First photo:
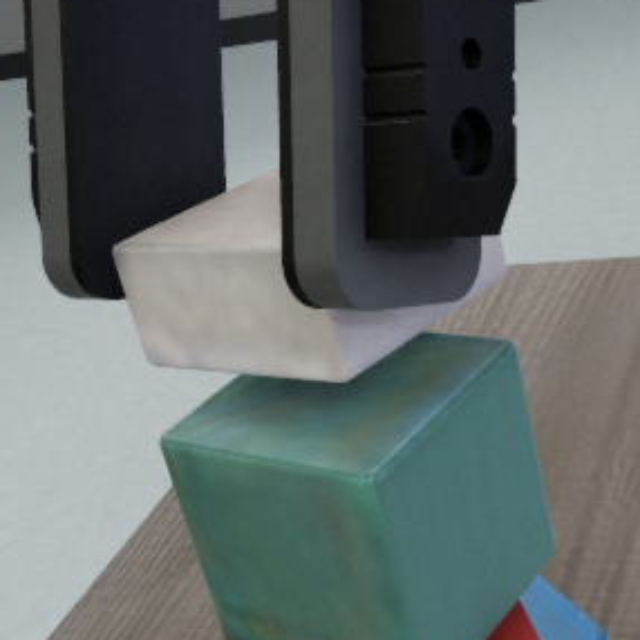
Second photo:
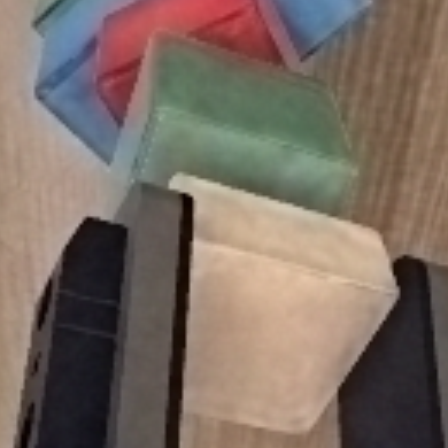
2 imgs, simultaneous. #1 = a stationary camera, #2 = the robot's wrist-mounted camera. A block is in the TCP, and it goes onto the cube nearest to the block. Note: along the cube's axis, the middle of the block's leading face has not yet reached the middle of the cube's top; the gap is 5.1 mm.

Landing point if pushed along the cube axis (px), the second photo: (235, 257)
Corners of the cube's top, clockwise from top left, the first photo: (147, 436), (307, 315), (522, 335), (373, 478)
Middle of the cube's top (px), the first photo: (335, 385)
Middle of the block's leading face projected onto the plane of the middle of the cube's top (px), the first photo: (338, 362)
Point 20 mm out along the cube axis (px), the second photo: (235, 310)
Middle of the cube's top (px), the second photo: (226, 226)
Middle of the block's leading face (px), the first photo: (328, 322)
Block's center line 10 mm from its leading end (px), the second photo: (246, 324)
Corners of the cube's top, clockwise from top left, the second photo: (152, 105), (364, 166), (288, 328), (95, 282)
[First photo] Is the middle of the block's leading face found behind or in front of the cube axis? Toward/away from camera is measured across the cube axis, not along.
Behind
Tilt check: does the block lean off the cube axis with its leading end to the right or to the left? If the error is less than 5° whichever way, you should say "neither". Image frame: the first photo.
neither
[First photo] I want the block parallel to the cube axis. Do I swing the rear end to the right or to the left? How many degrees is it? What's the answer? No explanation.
Right, 1°
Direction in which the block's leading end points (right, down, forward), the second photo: [-0.12, -0.68, 0.72]
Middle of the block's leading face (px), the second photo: (238, 277)
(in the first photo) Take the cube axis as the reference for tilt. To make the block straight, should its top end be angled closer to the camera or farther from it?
It should be angled closer to the camera.
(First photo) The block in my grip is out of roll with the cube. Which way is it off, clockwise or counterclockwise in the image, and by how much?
Clockwise, by 3°.
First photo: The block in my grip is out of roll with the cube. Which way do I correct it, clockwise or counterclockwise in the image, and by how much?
Counterclockwise, by 3°.
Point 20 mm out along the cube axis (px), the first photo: (292, 217)
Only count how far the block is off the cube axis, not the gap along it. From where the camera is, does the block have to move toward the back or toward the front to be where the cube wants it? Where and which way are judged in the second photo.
front
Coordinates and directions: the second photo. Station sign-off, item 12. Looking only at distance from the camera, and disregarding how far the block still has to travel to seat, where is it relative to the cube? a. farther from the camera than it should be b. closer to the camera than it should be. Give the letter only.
a
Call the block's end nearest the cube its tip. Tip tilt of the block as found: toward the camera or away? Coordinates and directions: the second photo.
As found, the tip is tilted 5° toward the camera.
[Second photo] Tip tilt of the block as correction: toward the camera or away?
As correction, the tip should be tilted 5° away from the camera.
